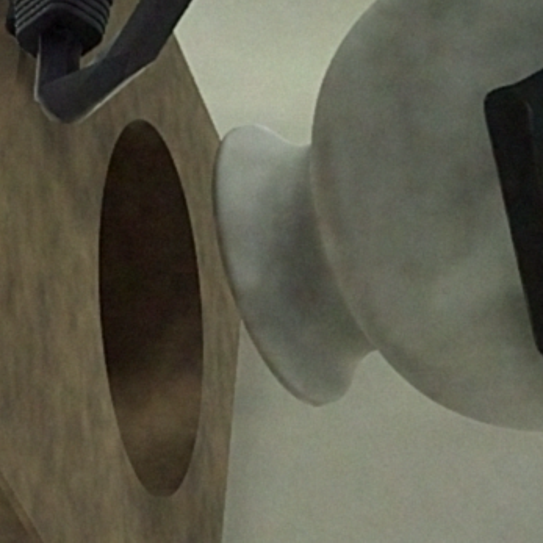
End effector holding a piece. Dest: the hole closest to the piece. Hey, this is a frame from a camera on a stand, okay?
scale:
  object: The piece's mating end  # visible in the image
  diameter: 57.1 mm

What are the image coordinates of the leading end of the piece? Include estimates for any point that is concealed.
(281, 265)
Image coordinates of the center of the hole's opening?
(153, 307)
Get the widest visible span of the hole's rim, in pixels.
380 px
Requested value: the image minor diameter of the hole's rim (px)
102 px
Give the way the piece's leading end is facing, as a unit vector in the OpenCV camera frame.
[-0.86, 0.31, 0.40]
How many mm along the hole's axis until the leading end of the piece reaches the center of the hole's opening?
20.7 mm
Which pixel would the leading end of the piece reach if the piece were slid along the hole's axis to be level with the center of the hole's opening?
(155, 274)
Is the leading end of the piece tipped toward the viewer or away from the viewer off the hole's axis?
Away
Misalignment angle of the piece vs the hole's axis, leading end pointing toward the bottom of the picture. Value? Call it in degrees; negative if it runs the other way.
13
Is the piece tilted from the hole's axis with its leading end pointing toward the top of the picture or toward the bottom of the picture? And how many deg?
Down, 13°
